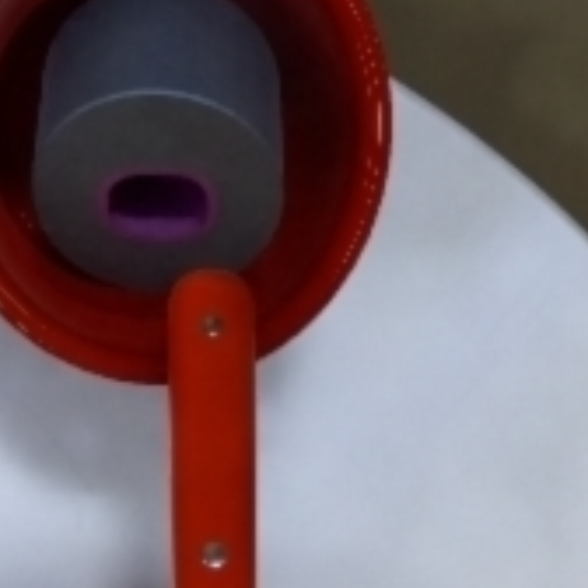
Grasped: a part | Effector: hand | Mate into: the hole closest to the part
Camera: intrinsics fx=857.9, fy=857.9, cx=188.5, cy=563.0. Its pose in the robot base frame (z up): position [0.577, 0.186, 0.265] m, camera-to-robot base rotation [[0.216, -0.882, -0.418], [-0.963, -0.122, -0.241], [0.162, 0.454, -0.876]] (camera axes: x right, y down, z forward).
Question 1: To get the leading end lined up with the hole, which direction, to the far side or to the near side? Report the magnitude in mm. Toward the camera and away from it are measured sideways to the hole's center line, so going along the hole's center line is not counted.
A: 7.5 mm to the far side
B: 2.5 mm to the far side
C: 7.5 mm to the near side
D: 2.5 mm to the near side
C
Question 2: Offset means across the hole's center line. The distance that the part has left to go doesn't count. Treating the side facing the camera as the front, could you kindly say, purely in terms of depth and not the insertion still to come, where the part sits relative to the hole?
Behind it
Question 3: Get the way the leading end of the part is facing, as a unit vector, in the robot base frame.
[0.63, 0.01, -0.78]
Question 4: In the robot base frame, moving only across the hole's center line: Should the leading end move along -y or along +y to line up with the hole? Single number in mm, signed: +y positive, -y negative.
+12.8
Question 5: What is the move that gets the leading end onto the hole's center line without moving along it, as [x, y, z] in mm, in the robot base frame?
[3.4, 12.8, 2.8]
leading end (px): x=210, y=277
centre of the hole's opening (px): x=158, y=206
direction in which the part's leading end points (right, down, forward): [0.00, -0.91, 0.42]
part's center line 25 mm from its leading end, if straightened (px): x=210, y=374
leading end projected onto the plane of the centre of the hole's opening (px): x=210, y=235
